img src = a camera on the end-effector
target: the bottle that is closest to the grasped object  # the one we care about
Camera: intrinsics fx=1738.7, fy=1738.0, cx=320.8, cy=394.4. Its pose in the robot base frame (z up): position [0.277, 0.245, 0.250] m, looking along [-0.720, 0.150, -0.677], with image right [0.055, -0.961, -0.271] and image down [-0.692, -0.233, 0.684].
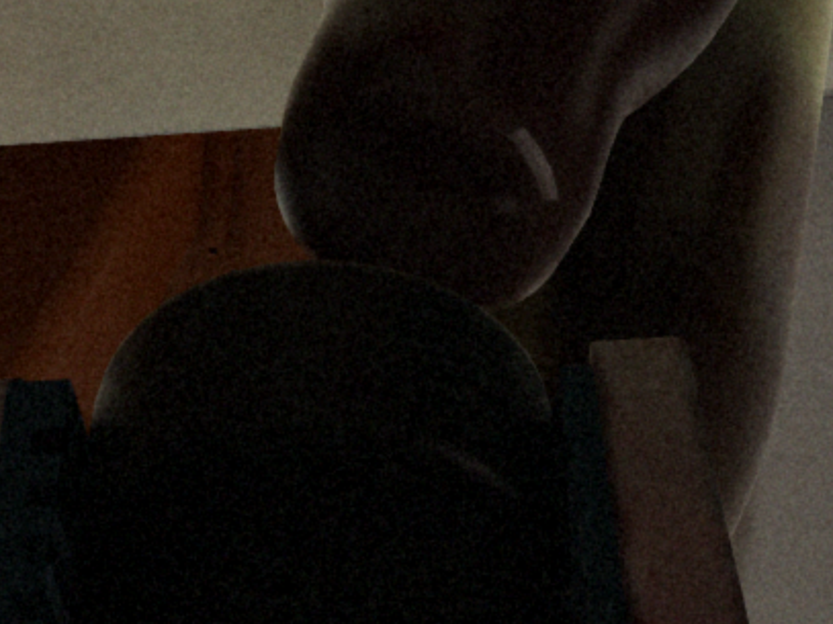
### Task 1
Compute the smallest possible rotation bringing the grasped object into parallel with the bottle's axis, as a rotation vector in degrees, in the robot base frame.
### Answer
[-14, -1, 0]
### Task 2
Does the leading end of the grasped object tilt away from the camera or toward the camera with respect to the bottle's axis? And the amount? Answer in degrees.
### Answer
away, 4°
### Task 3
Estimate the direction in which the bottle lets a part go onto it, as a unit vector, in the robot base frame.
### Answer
[0.00, 0.00, -1.00]
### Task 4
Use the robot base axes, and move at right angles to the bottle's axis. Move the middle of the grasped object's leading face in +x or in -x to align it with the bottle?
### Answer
-x
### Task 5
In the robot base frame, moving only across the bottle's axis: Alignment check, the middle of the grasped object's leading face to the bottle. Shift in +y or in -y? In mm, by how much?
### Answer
-y, 0.1 mm
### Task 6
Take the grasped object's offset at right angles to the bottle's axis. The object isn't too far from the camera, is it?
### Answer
No, it isn't.
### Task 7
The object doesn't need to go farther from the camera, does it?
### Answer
Yes, it does.
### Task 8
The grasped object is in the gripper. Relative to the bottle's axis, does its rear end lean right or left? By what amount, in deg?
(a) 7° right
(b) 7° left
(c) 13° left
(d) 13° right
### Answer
d
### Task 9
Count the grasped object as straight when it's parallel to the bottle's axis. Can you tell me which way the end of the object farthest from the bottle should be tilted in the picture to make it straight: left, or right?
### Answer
Left
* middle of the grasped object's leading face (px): (323, 428)
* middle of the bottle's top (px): (413, 220)
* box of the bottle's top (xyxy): [288, 111, 541, 319]
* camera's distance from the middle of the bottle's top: 14.2 cm
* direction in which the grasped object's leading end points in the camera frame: [0.03, -0.70, 0.71]
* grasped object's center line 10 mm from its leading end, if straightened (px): (282, 535)
